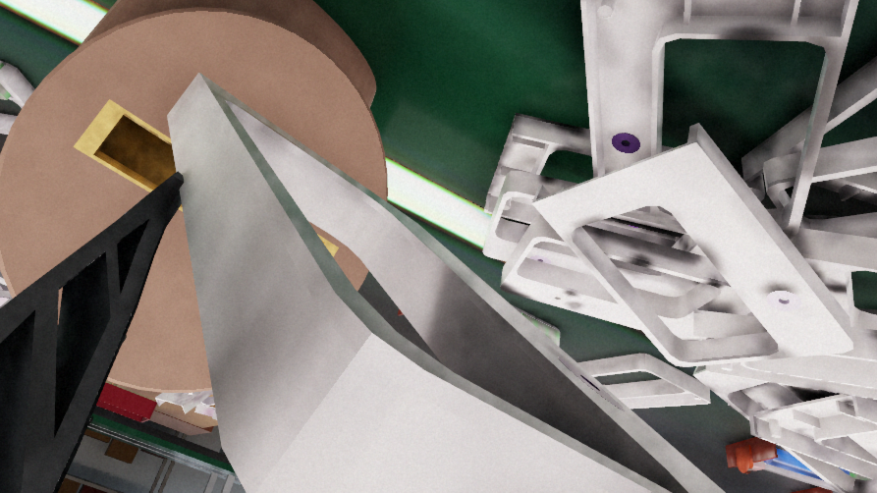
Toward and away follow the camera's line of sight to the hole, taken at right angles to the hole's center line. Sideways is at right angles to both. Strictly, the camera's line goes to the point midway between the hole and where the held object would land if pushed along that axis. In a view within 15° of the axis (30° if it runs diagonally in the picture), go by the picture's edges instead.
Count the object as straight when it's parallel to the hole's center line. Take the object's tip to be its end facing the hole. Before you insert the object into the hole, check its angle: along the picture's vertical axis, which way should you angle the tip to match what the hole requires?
Down
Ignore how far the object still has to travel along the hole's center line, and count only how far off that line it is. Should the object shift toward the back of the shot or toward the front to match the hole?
Toward the front
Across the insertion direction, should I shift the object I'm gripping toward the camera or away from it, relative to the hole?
I should shift it toward the camera.
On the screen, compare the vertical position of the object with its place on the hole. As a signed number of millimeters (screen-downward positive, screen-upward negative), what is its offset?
-15.2 mm
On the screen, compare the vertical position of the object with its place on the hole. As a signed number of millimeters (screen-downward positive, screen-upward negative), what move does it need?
+15.2 mm
